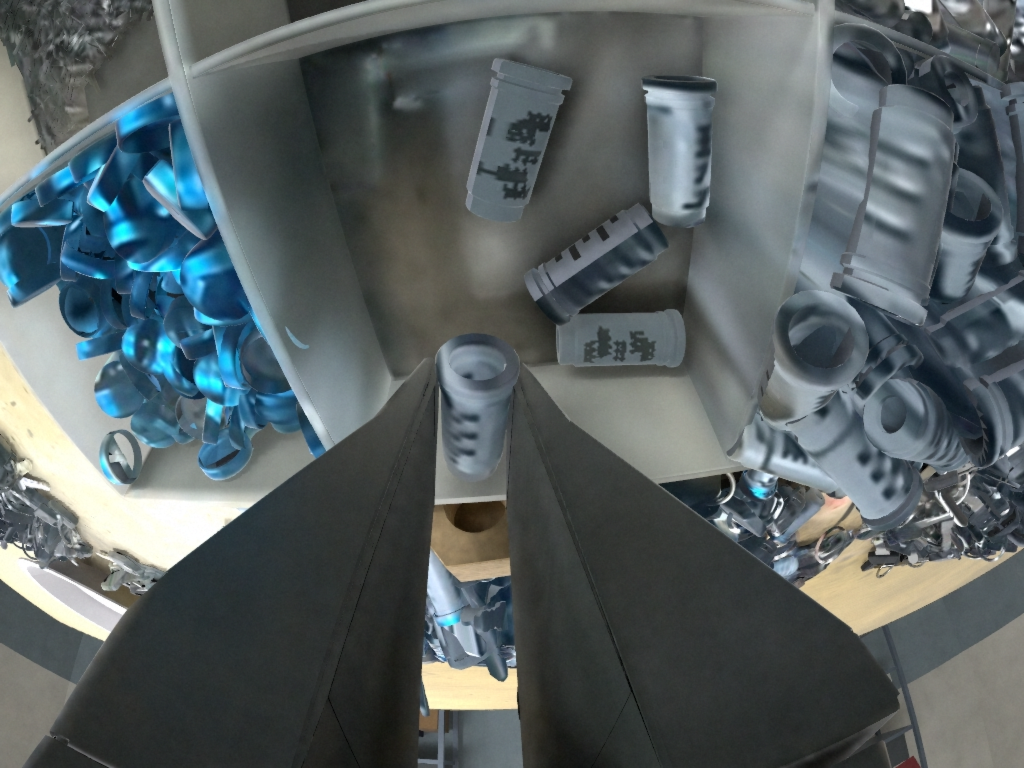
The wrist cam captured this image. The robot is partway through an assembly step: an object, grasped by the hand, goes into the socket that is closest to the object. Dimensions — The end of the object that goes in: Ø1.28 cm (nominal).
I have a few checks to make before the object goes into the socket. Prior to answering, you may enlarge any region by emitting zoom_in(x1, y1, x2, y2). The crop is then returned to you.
zoom_in(320, 330, 620, 630)
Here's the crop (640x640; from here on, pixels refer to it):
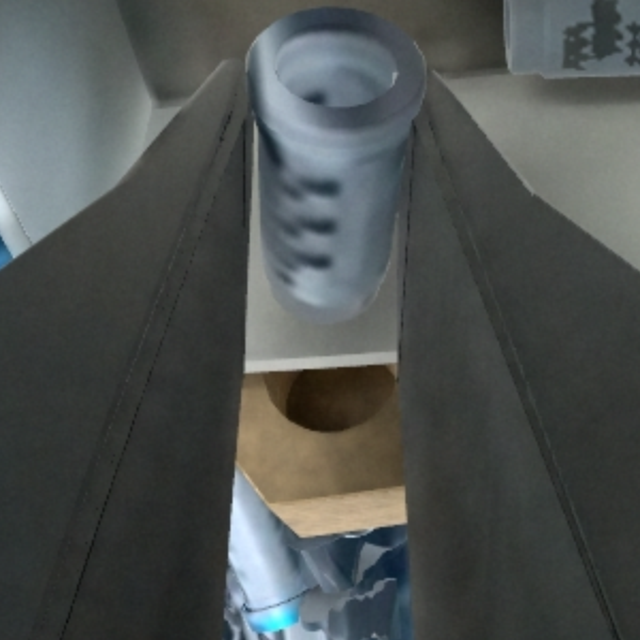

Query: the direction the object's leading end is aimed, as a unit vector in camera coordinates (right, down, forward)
[-0.10, 0.70, 0.71]

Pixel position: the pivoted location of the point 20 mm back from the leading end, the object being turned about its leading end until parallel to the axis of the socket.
[299, 187]

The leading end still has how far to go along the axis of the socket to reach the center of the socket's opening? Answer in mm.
11.3 mm

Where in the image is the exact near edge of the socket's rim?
[350, 429]

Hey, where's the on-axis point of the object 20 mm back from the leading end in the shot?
[331, 147]

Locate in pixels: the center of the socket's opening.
[330, 366]

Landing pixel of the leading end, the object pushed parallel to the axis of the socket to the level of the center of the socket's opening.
[335, 316]

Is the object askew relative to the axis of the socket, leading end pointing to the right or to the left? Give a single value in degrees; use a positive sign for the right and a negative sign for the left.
-11

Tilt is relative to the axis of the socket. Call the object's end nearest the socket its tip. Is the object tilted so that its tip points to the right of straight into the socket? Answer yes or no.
no

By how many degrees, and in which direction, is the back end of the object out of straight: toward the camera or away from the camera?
10°, away from the camera

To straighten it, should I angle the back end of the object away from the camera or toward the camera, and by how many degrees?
Toward the camera, 10 degrees

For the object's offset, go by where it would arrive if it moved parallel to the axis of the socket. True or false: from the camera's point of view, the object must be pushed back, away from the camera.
False

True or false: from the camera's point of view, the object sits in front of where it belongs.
False

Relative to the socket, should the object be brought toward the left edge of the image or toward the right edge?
It should be brought toward the left edge.

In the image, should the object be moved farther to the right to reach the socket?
No

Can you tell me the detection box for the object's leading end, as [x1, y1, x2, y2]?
[268, 234, 380, 326]
